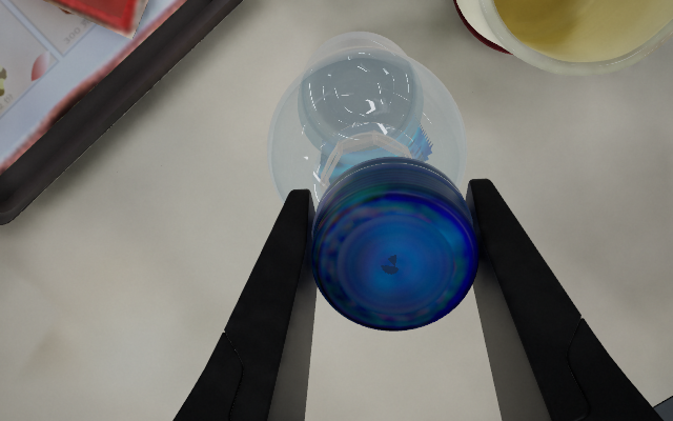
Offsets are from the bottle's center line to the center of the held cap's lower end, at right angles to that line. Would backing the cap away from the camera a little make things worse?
No
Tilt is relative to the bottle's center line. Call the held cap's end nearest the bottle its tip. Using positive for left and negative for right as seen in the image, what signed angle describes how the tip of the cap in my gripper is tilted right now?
-2°
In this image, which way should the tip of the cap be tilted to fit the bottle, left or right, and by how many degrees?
Left, 2 degrees
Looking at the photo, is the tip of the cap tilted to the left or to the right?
To the right.
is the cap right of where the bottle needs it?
yes
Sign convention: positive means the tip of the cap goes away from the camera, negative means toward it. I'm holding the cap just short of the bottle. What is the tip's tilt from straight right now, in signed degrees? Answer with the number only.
-6
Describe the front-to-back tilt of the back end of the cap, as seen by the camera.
Leaning away from the camera
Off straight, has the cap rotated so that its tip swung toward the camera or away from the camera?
Toward the camera
